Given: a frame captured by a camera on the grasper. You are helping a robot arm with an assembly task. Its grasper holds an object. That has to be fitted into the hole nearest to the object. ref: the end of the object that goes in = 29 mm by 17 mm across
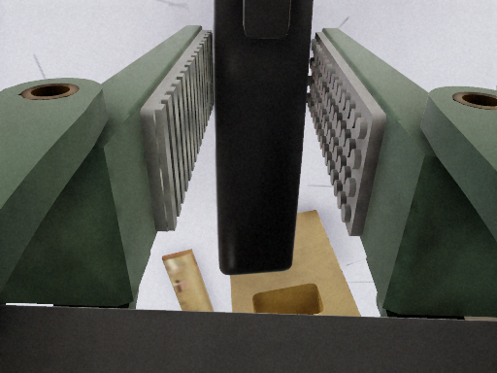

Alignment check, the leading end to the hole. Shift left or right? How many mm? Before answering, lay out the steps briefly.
Leading end at [254, 260], hole at [286, 302]
Gap along the axis ≈ 25.4 mm
Pushed straight in, it lands at [263, 304]
Its miss has a component of 22.9 px left
Scale that way ≈ 2.29 px/mm
Offset = 22.9 / 2.29 = 10.0 mm
Answer: right, 10.0 mm
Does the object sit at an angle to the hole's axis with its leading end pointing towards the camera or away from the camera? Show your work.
If it were straight, the object would be seen about 50° from end-on
It's seen about 48° from end-on
Its rear end leans 50 - 48 = 2° towards the camera, so its leading end points away from the camera
Answer: away
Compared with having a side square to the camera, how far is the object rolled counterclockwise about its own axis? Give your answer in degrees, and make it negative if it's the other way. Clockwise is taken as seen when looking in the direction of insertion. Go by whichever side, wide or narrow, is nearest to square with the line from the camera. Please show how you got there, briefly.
Across its leading end, its midline runs from [219, 263] to [288, 257]
Square to the camera, that would run from [219, 259] to [289, 261]
So it's rolled about 9° counterclockwise
Answer: 9
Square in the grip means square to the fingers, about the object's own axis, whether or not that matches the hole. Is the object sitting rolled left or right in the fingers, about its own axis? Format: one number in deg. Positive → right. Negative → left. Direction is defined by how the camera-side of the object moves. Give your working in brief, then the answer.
Across its leading end, its midline runs from [219, 263] to [288, 257]
Square in the fingers, that would run from [219, 259] to [289, 261]
So it's rolled about 8° right
Answer: 8
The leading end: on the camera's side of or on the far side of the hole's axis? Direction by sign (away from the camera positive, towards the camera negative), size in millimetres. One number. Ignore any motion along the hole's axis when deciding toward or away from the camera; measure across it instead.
1.7
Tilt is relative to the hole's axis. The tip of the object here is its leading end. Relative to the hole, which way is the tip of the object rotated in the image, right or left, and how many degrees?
Left, 11 degrees
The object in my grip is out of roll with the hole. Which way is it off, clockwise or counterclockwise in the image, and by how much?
Counterclockwise, by 2°.
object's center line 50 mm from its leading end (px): [256, 148]
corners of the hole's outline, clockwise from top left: [251, 294], [315, 282], [325, 312], [255, 325]
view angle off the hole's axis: 43°
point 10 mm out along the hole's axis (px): [283, 286]
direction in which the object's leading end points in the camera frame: [-0.01, 0.85, 0.52]
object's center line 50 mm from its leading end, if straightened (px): [229, 149]
